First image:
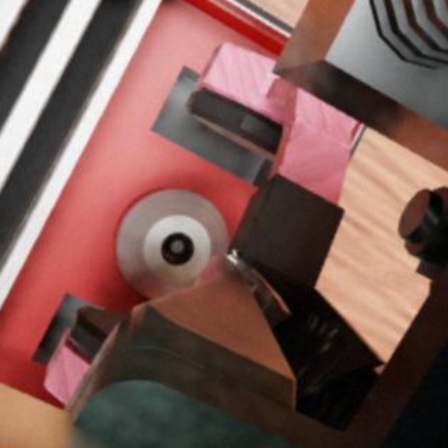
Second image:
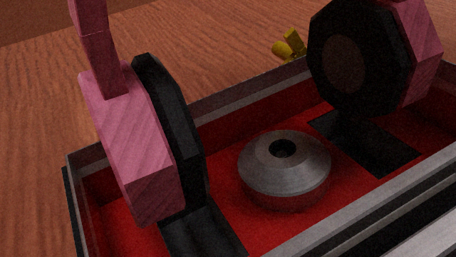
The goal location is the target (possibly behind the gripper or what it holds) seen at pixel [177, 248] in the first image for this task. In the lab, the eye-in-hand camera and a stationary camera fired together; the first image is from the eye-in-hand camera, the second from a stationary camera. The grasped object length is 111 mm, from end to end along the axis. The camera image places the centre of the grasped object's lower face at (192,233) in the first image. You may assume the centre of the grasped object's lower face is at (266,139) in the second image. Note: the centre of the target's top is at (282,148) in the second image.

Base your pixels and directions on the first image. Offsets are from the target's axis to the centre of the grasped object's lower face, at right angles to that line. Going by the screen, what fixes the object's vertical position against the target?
Bring it lower
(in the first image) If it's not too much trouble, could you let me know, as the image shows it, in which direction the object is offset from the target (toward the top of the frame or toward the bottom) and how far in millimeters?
Toward the top of the frame, 5.9 mm
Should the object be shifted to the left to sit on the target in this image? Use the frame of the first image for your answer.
Yes
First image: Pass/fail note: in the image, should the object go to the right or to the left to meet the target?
To the left
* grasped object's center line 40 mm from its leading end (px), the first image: (208,254)
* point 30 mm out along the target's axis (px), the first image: (197,263)
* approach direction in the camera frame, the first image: [-0.30, -0.10, 0.95]
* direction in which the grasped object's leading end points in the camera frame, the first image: [-0.20, -0.10, 0.97]
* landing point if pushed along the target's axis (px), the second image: (268,155)
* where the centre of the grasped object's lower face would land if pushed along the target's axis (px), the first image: (187,230)
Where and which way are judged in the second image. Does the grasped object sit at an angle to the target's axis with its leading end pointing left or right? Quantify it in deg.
left, 5.1°
